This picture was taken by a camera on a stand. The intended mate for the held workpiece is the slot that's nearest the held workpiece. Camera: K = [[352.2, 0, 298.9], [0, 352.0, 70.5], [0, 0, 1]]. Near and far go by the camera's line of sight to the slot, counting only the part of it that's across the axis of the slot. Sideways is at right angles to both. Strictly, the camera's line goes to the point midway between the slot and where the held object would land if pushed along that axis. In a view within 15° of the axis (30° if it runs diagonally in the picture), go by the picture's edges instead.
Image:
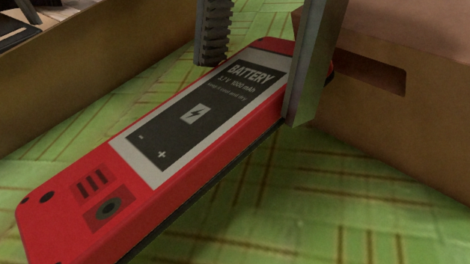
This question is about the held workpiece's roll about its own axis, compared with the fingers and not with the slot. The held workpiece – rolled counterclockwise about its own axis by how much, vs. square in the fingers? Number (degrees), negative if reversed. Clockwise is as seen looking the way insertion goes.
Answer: 14.3
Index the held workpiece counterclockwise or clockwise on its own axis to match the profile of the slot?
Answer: clockwise
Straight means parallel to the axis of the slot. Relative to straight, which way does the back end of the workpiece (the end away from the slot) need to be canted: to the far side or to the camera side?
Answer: Camera side
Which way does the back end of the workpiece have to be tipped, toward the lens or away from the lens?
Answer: Toward the lens
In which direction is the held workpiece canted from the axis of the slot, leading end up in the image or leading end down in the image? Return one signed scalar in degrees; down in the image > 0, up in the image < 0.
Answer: -1.3
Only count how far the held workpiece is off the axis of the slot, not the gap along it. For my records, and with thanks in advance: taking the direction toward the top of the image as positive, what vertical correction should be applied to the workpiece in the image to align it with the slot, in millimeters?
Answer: -18.8 mm
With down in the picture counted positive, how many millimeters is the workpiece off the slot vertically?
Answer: -18.8 mm
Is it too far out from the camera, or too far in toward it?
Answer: Too far out from the camera, 18.4 mm.
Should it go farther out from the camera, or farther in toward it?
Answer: Farther in toward the camera, 18.4 mm.
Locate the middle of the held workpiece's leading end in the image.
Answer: [299, 51]
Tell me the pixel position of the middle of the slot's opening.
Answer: [352, 65]
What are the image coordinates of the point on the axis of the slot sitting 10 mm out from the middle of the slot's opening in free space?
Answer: [338, 78]
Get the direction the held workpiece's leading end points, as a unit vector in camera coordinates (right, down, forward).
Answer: [0.66, -0.54, 0.52]
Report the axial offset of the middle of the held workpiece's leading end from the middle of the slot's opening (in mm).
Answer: 3.6 mm
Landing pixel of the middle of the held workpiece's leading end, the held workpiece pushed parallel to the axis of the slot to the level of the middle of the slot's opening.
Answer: [304, 47]
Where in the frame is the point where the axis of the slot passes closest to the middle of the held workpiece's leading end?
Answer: [347, 70]
